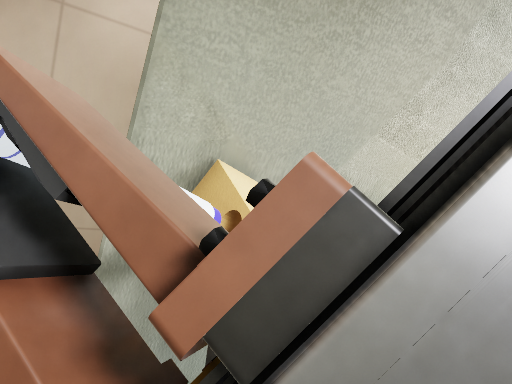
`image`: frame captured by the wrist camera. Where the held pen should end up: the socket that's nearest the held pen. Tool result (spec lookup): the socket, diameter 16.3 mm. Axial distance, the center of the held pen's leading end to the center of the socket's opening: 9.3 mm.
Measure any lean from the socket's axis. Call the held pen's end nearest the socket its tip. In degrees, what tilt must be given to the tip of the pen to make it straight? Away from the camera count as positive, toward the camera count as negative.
-24°
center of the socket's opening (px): [229, 227]
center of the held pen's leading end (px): [210, 220]
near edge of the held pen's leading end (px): [220, 224]
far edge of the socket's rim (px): [219, 222]
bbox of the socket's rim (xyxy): [216, 209, 241, 244]
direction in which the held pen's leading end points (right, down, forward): [0.36, 0.29, 0.88]
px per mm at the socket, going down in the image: 2.2
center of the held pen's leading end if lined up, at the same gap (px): [213, 220]
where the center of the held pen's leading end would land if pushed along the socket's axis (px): [226, 226]
